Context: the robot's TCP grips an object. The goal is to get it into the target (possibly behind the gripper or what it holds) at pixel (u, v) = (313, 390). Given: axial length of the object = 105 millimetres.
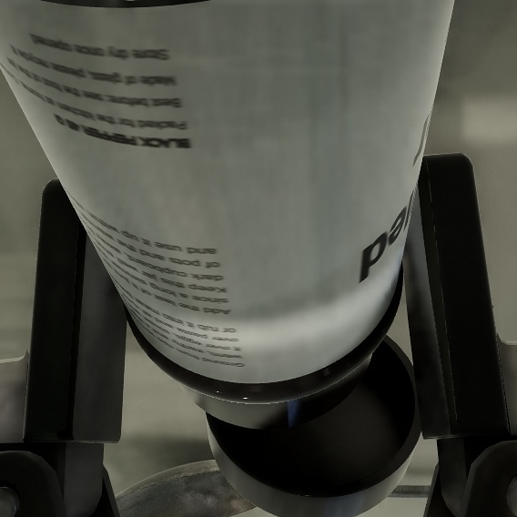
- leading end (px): (268, 327)
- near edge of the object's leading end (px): (260, 429)
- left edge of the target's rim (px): (213, 382)
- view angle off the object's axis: 28°
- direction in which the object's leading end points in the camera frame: [0.11, 0.51, 0.85]

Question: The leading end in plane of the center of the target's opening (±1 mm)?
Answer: no
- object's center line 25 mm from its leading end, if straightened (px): (269, 230)
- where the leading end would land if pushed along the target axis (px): (267, 374)

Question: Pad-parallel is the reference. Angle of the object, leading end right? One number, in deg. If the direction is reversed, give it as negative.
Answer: 0

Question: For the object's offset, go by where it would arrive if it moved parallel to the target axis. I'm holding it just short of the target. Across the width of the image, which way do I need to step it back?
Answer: To the right.

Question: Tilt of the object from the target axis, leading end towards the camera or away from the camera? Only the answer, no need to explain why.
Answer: away

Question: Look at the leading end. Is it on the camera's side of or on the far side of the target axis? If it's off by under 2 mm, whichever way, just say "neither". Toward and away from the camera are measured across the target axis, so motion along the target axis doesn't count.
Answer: far side

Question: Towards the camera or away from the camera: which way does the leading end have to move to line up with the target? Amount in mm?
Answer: 3 mm towards

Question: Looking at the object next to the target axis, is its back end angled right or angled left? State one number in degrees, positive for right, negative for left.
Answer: -4

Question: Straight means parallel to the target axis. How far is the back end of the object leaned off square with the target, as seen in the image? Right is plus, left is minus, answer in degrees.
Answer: -4°
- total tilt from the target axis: 11°
